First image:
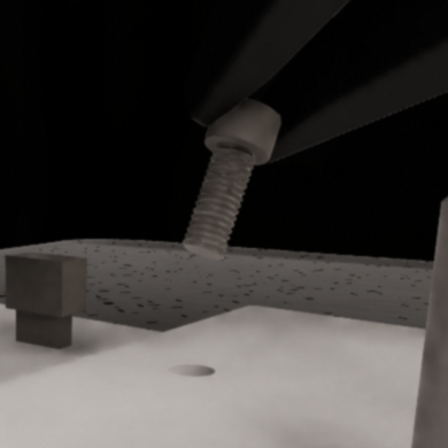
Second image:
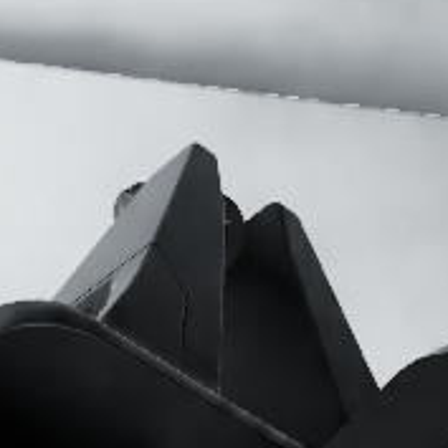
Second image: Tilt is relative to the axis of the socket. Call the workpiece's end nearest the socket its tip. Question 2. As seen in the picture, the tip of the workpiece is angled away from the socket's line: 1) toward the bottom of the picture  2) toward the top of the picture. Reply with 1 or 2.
2

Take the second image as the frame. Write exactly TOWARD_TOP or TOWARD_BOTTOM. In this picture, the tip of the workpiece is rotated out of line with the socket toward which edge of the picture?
TOWARD_TOP

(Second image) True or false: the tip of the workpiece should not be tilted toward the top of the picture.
True

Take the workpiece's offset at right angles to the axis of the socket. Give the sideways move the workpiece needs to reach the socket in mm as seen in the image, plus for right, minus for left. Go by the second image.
+0.9 mm

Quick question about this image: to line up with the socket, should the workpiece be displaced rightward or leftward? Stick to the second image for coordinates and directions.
It should be displaced rightward.

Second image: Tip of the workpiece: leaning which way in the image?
Left

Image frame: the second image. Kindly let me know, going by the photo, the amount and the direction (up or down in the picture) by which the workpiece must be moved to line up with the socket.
Up, 1.3 mm

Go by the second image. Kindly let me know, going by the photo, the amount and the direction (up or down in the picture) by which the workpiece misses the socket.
Down, 1.3 mm
